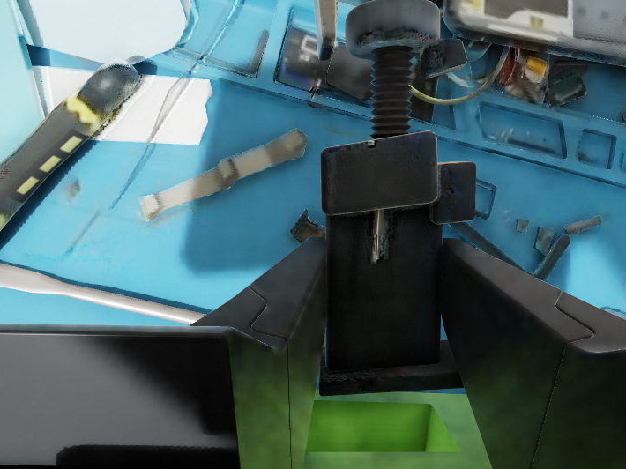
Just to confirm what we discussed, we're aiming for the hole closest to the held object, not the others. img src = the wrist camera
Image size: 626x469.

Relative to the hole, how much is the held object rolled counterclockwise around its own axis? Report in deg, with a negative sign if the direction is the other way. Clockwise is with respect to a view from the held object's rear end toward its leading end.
-7
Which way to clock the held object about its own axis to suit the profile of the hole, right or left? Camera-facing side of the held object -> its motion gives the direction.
right
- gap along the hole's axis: 11.7 mm
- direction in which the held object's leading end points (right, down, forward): [0.05, 0.99, 0.14]
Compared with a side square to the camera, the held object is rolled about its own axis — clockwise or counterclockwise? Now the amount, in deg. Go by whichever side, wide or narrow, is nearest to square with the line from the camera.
counterclockwise, 7°
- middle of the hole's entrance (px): x=375, y=425
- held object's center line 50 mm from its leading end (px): x=385, y=160
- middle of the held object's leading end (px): x=390, y=373
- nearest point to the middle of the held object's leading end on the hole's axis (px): x=381, y=378
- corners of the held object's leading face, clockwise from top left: x=319, y=358, x=450, y=353, x=475, y=391, x=319, y=397
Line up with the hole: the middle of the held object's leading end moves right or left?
left
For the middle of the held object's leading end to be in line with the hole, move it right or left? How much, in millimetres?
left, 2.0 mm
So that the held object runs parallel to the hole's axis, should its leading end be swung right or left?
left
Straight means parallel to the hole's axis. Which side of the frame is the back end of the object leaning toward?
Left
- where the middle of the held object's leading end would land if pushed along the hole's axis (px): x=384, y=419
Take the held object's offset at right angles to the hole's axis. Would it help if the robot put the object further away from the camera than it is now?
No
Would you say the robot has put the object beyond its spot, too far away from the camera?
Yes
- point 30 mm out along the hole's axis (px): x=390, y=302
